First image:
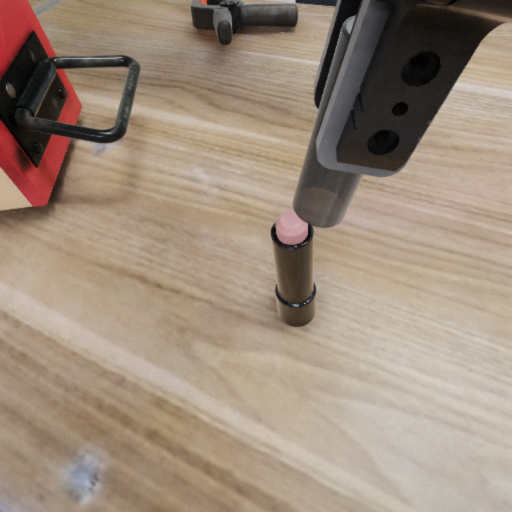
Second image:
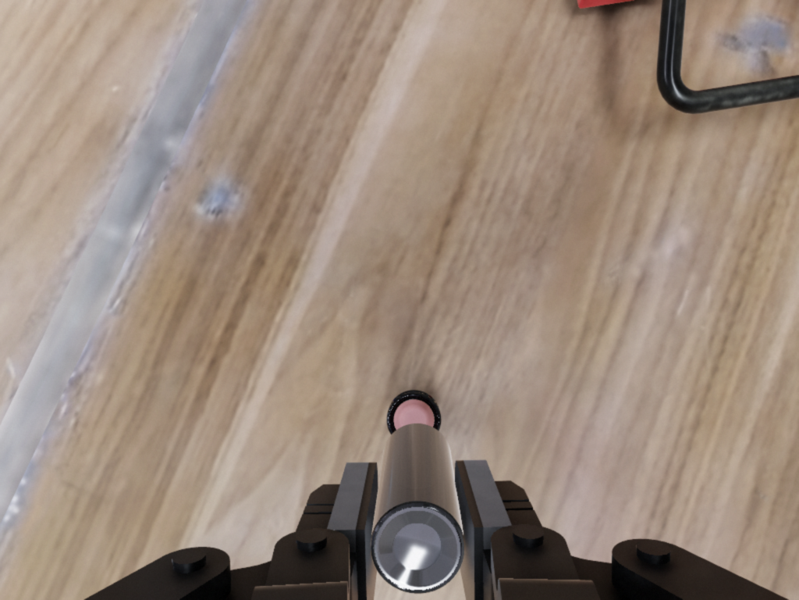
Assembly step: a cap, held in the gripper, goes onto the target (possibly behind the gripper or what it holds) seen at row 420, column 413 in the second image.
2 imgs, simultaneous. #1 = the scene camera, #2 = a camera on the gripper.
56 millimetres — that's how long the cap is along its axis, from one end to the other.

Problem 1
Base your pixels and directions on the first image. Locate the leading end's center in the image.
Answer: [319, 206]

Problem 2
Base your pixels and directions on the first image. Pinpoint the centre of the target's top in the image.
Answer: [291, 218]

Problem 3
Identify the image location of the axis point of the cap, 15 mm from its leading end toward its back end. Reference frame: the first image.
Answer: [331, 173]

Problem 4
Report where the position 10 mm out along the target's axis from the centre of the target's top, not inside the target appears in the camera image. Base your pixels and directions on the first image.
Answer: [290, 198]

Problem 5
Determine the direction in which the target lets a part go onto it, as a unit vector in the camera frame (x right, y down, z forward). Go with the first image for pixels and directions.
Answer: [0.11, 0.59, 0.80]

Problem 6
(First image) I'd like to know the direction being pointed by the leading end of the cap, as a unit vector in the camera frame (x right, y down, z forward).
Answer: [-0.11, 0.57, 0.81]

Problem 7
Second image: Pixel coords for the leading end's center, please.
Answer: [417, 456]

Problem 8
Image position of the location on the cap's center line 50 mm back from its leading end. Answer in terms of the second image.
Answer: [417, 535]

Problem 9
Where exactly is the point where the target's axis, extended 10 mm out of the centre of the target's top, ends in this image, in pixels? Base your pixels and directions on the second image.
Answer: [413, 421]

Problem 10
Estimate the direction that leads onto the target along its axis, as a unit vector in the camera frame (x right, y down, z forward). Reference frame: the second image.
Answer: [0.02, 0.15, 0.99]

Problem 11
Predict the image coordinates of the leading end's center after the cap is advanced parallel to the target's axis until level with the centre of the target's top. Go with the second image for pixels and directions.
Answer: [416, 455]

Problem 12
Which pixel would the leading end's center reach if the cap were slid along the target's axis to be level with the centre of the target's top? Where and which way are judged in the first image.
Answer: [319, 216]

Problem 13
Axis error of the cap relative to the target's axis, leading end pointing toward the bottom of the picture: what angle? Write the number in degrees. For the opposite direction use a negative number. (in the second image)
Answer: -13

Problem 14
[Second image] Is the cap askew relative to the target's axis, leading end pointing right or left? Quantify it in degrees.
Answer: 0°

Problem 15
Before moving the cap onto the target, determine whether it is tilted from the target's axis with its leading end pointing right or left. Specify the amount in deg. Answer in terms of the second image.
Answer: 0°

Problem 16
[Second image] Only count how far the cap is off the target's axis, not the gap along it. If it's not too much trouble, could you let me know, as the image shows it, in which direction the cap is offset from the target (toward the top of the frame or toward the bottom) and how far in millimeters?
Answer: Toward the bottom of the frame, 9.7 mm

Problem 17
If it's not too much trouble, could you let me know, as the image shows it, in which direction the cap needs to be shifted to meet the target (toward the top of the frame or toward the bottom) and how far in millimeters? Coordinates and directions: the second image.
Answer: Toward the top of the frame, 9.7 mm

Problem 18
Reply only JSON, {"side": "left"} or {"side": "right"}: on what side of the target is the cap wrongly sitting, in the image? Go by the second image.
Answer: {"side": "right"}

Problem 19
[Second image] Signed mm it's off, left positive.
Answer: -0.8 mm
